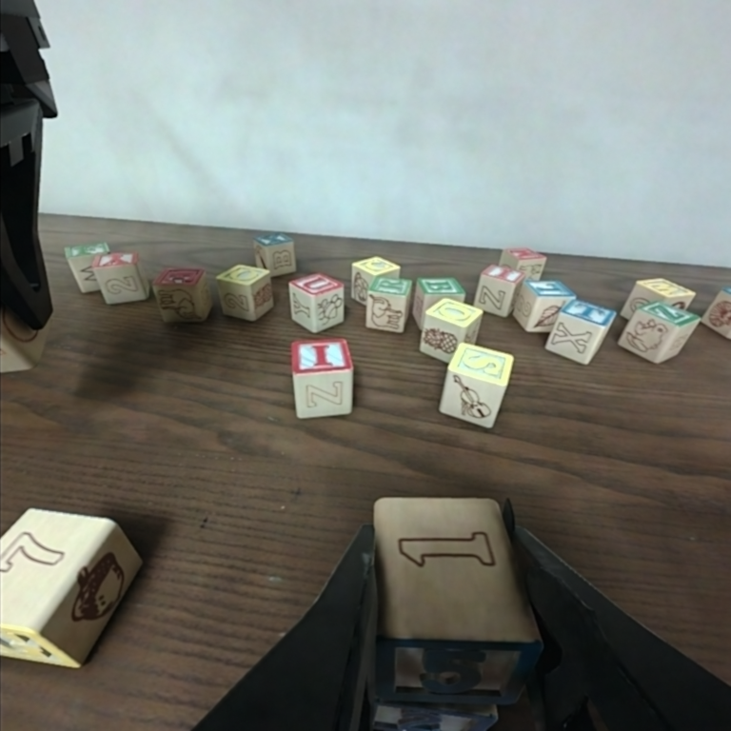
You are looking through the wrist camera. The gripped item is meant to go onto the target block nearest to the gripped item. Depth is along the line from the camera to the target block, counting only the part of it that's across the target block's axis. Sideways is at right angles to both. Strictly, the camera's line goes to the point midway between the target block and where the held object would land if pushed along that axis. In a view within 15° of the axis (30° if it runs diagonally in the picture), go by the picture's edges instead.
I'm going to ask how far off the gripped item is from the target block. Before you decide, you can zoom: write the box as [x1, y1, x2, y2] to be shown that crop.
[280, 411, 600, 731]
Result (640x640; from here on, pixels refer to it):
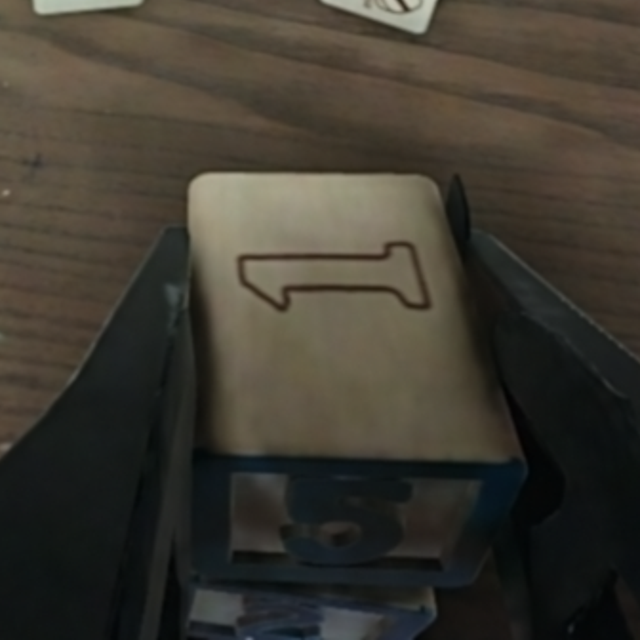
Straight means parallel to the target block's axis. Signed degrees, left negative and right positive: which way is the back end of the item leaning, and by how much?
-6°
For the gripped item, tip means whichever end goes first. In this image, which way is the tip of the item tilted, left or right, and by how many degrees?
Right, 6 degrees
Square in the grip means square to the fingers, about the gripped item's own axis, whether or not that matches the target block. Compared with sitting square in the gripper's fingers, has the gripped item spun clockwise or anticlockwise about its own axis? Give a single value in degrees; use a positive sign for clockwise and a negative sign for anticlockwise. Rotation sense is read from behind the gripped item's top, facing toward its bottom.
-2
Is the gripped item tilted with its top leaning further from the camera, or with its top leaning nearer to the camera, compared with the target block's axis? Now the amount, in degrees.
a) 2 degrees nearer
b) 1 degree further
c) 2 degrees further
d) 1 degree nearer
c
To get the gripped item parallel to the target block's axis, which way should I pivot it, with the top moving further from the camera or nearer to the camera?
nearer
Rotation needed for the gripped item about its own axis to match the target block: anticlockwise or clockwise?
clockwise
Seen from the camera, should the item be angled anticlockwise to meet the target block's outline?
No
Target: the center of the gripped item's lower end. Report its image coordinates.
[312, 428]
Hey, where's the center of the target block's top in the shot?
[302, 438]
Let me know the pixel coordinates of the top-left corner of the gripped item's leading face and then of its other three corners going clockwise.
[196, 307], [403, 311], [469, 590], [193, 580]
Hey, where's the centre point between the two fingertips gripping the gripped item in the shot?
[319, 272]
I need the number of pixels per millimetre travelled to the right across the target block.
8.7
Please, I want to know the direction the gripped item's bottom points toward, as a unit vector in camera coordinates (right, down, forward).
[0.04, 0.85, 0.52]
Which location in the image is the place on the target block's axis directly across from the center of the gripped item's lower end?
[307, 428]
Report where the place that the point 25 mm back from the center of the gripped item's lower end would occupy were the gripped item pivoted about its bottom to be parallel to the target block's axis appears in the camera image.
[349, 338]
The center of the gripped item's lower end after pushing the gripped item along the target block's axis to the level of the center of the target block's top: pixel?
[307, 438]
